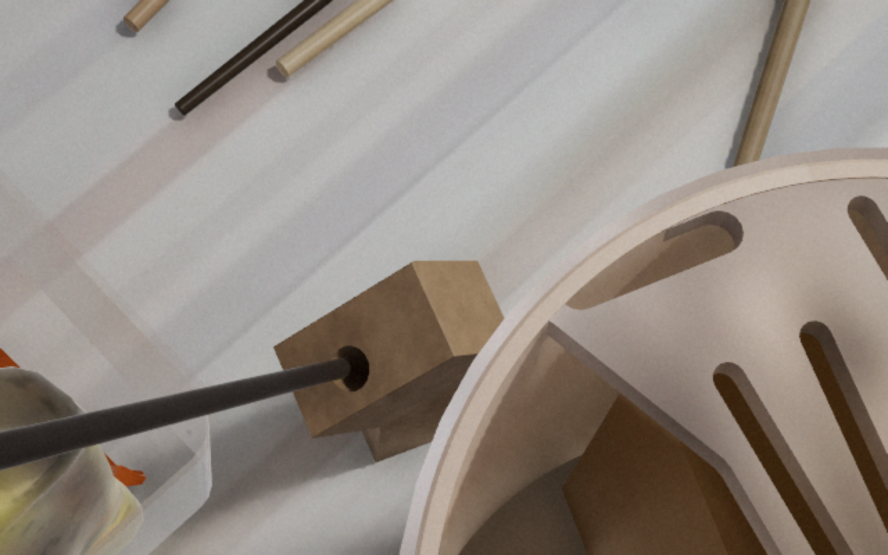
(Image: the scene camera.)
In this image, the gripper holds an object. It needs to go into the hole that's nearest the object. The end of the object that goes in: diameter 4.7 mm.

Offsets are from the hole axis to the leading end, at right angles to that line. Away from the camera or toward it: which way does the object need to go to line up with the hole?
away

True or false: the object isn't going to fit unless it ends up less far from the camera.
False

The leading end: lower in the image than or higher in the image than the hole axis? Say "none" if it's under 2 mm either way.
none

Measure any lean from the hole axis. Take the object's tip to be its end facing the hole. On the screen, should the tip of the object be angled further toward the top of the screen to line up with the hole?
No

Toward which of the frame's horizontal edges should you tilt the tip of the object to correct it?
Toward the bottom edge

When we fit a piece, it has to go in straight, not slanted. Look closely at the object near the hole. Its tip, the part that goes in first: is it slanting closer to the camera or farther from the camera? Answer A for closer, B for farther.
B

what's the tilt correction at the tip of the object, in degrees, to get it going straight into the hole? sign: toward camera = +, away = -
+4°

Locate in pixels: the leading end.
[342, 367]

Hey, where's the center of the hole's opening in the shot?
[349, 368]

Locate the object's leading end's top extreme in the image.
[340, 357]

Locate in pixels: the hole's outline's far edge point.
[330, 370]

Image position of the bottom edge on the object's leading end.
[343, 378]

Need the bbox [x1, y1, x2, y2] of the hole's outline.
[330, 345, 369, 391]

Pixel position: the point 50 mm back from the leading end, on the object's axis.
[218, 398]

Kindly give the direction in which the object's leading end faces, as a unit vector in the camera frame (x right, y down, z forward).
[0.42, -0.07, 0.90]

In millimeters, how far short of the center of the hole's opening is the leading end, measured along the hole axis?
8.3 mm

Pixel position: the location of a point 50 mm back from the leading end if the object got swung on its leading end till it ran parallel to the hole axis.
[201, 382]

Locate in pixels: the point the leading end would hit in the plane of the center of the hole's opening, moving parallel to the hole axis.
[362, 365]

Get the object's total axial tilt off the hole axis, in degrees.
5 deg
